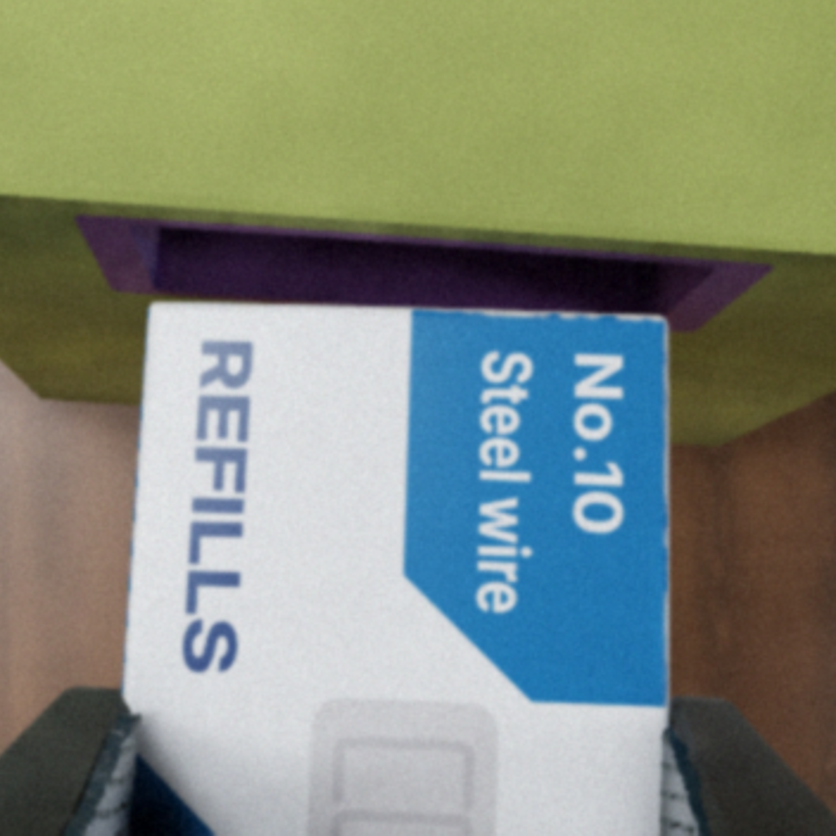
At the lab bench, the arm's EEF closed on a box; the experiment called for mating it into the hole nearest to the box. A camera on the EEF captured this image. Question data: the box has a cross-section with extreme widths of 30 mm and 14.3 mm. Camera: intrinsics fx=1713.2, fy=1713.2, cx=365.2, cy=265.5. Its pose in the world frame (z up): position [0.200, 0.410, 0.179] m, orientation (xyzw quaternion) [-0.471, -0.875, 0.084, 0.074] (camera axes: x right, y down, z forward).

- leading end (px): x=408, y=329
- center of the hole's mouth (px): x=414, y=278
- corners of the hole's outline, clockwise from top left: x=127, y=223, x=720, y=265, x=654, y=325, x=154, y=289
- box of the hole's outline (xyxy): [127, 223, 720, 325]
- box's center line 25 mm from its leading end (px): x=394, y=753
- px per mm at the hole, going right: 15.7
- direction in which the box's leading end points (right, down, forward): [0.04, -0.97, 0.23]
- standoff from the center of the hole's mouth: 4.0 mm
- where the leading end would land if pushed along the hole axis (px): x=411, y=265
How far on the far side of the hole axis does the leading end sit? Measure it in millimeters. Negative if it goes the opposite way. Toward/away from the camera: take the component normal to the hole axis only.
-3.8
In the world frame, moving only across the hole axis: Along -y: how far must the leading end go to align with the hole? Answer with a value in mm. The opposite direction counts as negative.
-0.4
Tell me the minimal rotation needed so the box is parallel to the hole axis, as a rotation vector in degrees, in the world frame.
[0, 1, -2]
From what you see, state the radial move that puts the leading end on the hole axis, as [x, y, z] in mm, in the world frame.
[-0.2, 0.4, -3.8]
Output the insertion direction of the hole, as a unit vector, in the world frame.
[-0.87, -0.49, 0.00]
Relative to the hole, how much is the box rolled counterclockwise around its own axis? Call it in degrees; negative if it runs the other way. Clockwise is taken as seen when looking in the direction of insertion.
4
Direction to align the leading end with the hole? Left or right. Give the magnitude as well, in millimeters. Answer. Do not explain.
right, 0.2 mm
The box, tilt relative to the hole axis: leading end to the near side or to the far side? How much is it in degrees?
far side, 1°
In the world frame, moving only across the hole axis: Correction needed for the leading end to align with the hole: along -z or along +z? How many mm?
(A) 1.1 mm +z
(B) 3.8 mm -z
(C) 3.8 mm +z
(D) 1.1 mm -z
B
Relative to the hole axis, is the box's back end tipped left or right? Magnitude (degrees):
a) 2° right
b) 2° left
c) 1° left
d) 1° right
a
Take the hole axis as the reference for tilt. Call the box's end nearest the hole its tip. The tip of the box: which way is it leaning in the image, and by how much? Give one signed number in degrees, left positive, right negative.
2°
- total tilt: 2°
